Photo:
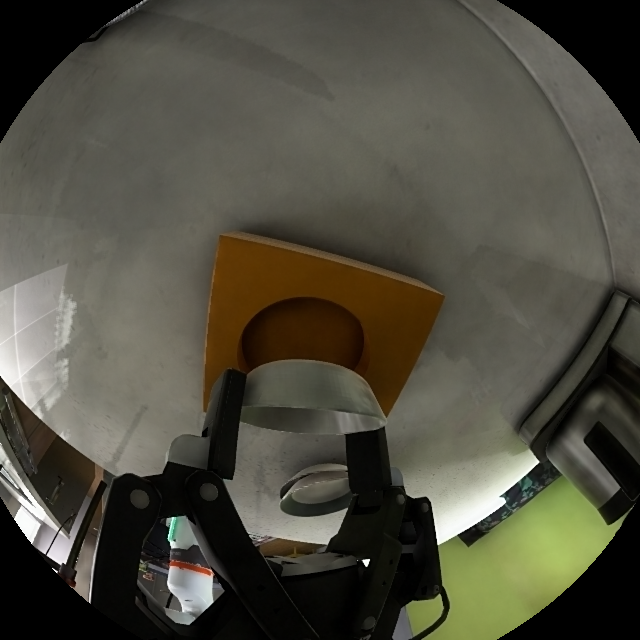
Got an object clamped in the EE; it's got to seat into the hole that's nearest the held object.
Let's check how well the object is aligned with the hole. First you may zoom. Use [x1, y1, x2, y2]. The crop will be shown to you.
[150, 240, 370, 460]
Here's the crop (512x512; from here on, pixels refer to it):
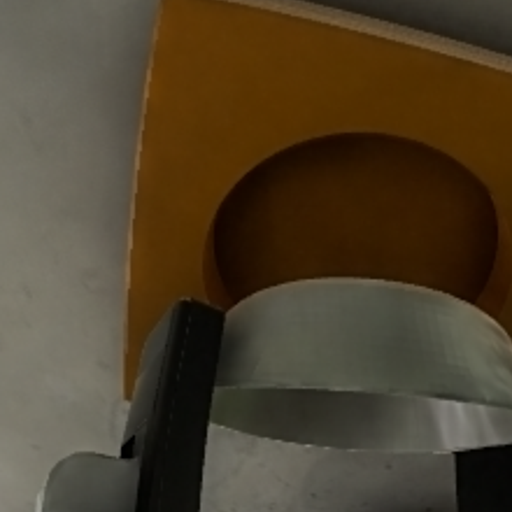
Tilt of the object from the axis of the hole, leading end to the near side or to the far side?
Near side
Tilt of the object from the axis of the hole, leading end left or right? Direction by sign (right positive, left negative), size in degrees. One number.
+9
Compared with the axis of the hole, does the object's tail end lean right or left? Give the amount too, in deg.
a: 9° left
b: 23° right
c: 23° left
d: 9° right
a
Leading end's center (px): (367, 318)
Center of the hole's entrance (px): (359, 281)
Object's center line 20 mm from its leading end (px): (360, 417)
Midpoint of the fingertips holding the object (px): (367, 351)
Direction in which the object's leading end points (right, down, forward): [0.05, -0.84, 0.55]
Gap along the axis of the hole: 13.3 mm
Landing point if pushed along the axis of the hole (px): (364, 282)
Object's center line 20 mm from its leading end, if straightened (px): (374, 386)
